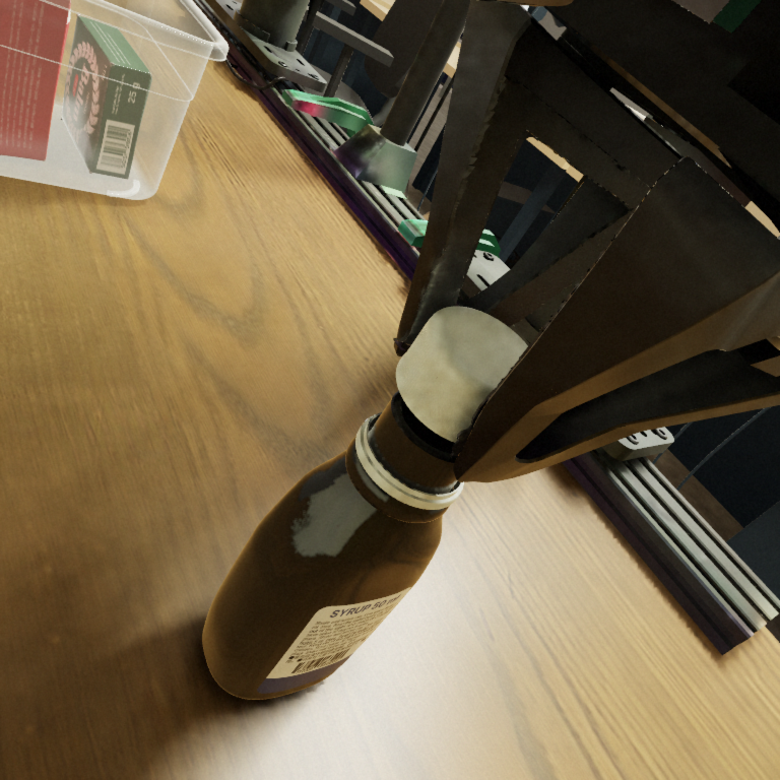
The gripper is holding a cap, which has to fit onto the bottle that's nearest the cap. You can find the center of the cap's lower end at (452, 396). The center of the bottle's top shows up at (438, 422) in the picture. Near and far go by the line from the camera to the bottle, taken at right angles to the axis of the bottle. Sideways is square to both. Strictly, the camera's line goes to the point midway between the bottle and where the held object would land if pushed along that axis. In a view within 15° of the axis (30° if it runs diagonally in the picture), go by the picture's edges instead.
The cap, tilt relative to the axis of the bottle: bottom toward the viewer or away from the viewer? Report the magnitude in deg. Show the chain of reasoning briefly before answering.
If it were straight, the cap would be seen about 61° from end-on
It's seen about 54° from end-on
Its rear end leans 61 - 54 = 7° toward the viewer, so its bottom points away from the viewer
So: 7 degrees away

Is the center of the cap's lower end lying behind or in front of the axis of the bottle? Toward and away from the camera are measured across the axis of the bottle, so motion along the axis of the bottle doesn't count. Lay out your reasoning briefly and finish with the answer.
Bottom at (452, 396), bottle at (438, 422)
Gap along the axis ≈ 6.4 mm
Pushed straight on, it lands at (438, 415)
Its miss has a component of 5.9 px away from the viewer
Scale that way ≈ 2.21 px/mm
Offset = 5.9 / 2.21 = 2.7 mm
So: behind
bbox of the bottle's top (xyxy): [392, 385, 481, 462]
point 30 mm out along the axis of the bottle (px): (511, 324)
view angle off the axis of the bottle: 58 degrees
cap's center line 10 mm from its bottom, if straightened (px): (475, 364)
